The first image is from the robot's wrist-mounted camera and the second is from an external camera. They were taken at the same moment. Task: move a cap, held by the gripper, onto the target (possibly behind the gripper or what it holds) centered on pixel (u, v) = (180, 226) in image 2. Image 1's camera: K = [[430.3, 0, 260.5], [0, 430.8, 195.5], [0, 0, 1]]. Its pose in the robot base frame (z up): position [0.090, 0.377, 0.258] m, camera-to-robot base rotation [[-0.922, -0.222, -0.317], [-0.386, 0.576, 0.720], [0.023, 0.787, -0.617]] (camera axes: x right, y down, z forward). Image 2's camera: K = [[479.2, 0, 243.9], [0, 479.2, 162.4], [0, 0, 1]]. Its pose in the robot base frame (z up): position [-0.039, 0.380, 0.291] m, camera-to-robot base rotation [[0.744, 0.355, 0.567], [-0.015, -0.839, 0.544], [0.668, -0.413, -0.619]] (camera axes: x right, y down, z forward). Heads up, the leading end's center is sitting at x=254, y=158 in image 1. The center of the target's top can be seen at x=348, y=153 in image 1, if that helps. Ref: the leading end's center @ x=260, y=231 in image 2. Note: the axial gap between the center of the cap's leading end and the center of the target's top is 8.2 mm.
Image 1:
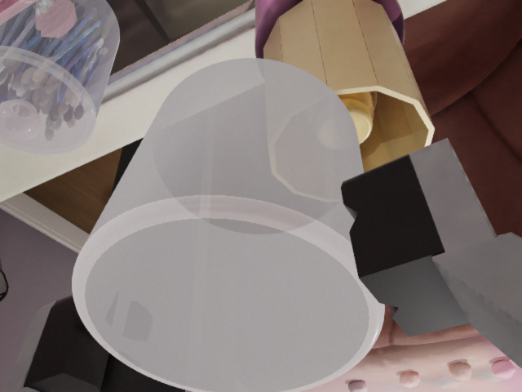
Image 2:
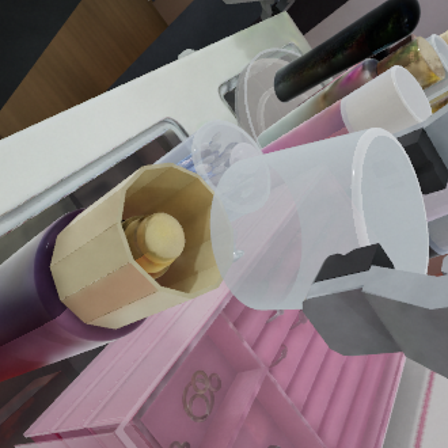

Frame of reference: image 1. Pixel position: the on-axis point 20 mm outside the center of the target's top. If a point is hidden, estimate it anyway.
x=361, y=214
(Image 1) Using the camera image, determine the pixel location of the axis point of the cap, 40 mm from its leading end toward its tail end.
x=234, y=292
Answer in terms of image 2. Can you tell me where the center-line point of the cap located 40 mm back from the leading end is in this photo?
x=376, y=217
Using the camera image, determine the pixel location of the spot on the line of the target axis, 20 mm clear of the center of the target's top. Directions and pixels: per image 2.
x=223, y=202
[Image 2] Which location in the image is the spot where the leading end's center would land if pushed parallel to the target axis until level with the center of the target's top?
x=244, y=239
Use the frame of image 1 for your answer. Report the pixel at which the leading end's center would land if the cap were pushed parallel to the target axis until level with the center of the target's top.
x=254, y=134
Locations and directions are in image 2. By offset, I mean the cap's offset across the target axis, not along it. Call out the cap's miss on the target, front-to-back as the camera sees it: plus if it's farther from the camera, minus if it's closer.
+22 mm
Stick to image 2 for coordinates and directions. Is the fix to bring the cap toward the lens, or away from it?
Toward the lens, 22 mm.
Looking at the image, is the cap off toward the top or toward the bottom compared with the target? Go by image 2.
It's off toward the bottom of the image.
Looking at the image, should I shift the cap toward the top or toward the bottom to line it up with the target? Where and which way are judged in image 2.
Shift it toward the top of the image.
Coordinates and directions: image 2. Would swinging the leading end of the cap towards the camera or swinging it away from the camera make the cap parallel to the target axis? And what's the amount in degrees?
away, 2.2 degrees
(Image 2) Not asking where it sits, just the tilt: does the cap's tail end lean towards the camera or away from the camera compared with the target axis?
away
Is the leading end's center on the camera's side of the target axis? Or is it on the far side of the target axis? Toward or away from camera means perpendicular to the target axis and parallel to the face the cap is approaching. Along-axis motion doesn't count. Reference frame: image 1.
camera's side
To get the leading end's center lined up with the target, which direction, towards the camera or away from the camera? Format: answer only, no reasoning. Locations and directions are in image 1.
away
